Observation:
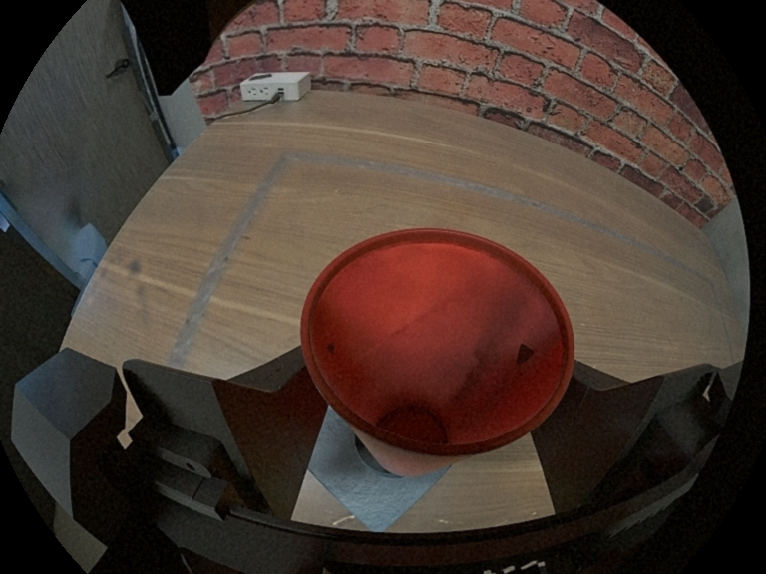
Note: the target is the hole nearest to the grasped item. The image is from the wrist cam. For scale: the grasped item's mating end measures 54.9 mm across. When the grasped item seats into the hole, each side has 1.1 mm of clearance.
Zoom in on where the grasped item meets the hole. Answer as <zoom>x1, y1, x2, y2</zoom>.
<zoom>280, 214, 640, 574</zoom>
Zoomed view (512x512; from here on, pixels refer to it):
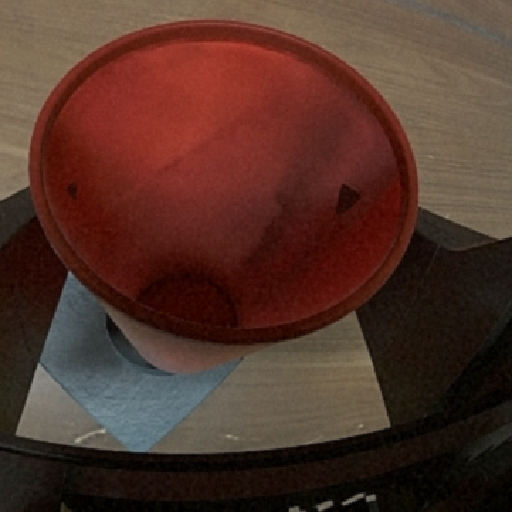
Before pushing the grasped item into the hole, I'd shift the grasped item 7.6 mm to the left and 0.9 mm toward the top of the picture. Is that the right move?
No. Tilt the grasped item's back end 6° to the right and 16° toward the bottom of the picture, pivoting on its leading end. Then make that move, and push it straight in.
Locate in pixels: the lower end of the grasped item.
(184, 322)
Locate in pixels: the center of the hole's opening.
(165, 320)
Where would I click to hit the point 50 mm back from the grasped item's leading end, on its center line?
(193, 290)
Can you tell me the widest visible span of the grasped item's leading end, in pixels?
109 px
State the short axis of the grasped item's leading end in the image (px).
100 px
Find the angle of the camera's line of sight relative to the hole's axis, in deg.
8°
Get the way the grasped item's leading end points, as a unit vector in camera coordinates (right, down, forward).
[0.01, 0.71, 0.71]
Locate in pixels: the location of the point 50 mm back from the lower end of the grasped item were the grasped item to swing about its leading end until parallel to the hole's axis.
(210, 325)
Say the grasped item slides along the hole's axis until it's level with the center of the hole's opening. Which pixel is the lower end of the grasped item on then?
(180, 322)
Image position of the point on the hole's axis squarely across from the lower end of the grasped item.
(167, 321)
